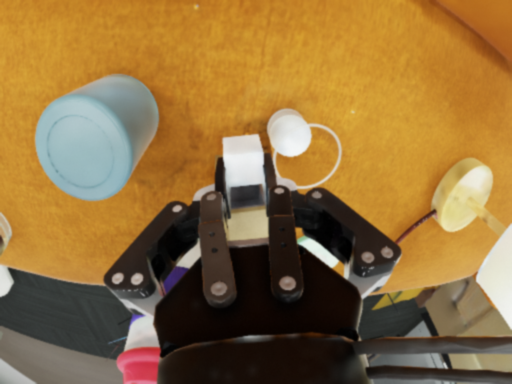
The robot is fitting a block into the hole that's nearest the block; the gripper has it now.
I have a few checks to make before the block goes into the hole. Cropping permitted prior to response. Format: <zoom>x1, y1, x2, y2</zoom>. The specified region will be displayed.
<zoom>200, 130, 310, 240</zoom>
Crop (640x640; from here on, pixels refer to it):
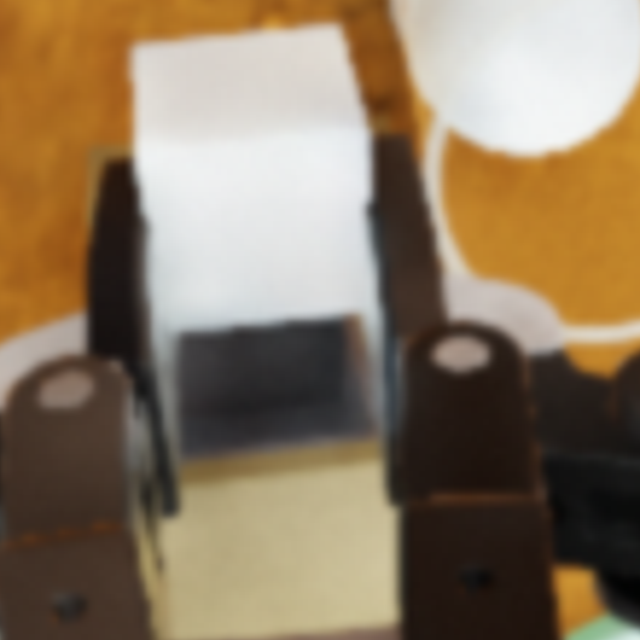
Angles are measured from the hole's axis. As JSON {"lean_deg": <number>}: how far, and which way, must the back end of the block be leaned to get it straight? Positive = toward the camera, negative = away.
{"lean_deg": -5}
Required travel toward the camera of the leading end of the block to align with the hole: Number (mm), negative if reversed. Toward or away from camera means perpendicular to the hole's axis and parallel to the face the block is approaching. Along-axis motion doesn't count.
-3.7
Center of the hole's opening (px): (256, 382)
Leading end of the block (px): (258, 261)
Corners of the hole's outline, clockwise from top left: (152, 337), (342, 315), (372, 431), (160, 457)
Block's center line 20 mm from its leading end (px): (246, 116)
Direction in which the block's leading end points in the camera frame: [0.04, 0.77, 0.64]
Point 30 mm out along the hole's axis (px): (237, 175)
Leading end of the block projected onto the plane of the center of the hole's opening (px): (270, 398)
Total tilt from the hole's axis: 5°
